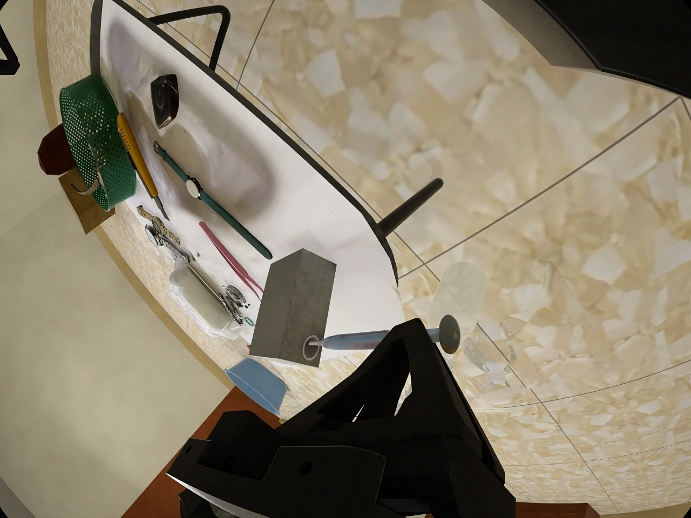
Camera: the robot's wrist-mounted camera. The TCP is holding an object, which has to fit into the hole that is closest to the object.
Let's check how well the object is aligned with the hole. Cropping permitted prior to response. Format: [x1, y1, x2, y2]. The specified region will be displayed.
[280, 300, 380, 400]
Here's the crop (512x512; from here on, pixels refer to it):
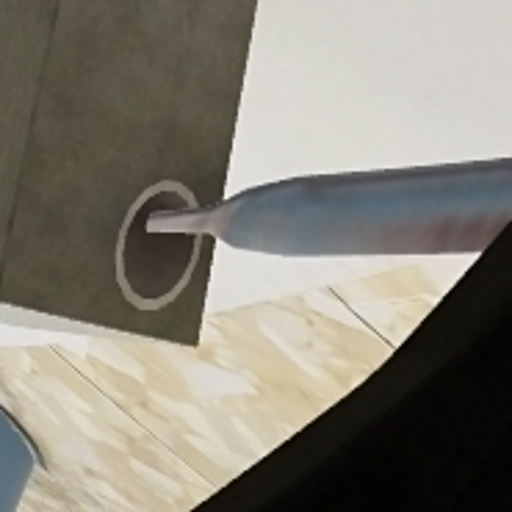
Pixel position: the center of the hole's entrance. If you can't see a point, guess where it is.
(159, 245)
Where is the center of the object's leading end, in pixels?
(149, 221)
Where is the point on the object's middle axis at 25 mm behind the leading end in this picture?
(260, 219)
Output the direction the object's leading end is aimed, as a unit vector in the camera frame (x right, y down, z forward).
[-0.63, 0.24, 0.74]
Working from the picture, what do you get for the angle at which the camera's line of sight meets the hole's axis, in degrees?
34
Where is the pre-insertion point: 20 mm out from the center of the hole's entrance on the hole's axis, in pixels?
(249, 245)
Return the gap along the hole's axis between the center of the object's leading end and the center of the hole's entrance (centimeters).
0.0
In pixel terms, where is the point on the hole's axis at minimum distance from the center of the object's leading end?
(160, 245)
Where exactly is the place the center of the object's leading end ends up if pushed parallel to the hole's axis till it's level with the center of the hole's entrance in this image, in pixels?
(149, 221)
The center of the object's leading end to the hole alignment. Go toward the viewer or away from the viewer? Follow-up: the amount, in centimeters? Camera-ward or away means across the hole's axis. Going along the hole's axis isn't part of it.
0.2 cm away
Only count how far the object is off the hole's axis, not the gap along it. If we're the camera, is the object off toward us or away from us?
toward us
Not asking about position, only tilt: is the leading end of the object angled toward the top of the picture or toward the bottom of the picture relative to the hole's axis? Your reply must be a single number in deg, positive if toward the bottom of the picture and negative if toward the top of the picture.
0
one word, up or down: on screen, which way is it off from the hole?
up
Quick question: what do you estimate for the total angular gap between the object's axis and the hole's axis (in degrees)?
1
